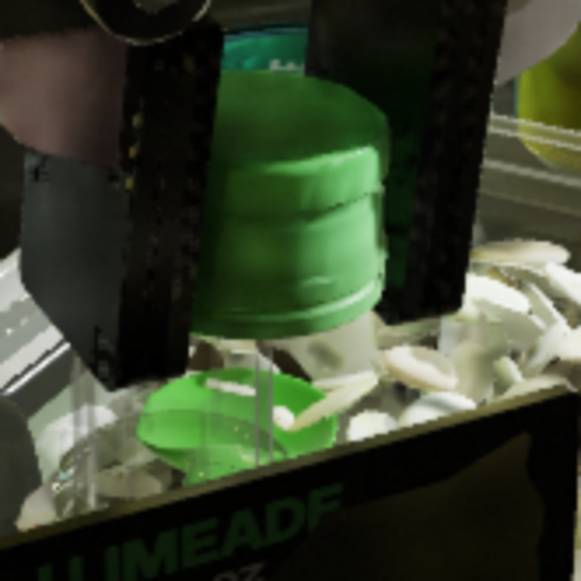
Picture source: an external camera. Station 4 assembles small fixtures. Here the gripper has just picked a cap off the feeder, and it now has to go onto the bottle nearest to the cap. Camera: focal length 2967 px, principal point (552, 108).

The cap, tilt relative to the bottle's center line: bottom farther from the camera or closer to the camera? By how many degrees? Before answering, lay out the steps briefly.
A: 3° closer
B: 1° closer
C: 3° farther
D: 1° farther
If it were straight, the cap would be seen about 62° from end-on
It's seen about 65° from end-on
Its top leans 65 - 62 = 3° farther from the camera, so its bottom points closer to the camera
Final answer: A

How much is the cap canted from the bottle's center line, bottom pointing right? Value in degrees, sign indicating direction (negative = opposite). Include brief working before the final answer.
Bottom at (250, 284)
10 mm back along its center line: (253, 187)
If it were straight, that would be at (250, 190)
The difference has a component of 3.4 px right
At about 10.7 px/mm, that's 3.4 / 10.7 = 0.3 mm
Its top leans asin(0.3 / 10) = 2° that way, so its bottom points left
Final answer: -2

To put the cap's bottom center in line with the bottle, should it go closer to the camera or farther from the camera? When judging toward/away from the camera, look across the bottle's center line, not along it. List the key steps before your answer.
Bottom at (250, 284), bottle at (173, 358)
Gap along the axis ≈ 9.4 mm
Pushed straight on, it lands at (251, 370)
Its miss has a component of 14.1 px closer to the camera
Scale that way ≈ 5.14 px/mm
Offset = 14.1 / 5.14 = 2.7 mm
Final answer: Farther

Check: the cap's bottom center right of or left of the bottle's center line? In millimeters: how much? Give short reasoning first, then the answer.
Bottom at (250, 284), bottle at (173, 358)
Gap along the axis ≈ 9.4 mm
Pushed straight on, it lands at (251, 370)
Its miss has a component of 78.3 px right
Scale that way ≈ 10.39 px/mm
Offset = 78.3 / 10.39 = 7.5 mm
Final answer: Right, 7.5 mm

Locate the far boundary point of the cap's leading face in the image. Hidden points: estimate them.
(248, 231)

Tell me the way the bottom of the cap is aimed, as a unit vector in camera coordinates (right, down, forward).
[-0.06, 0.93, 0.36]
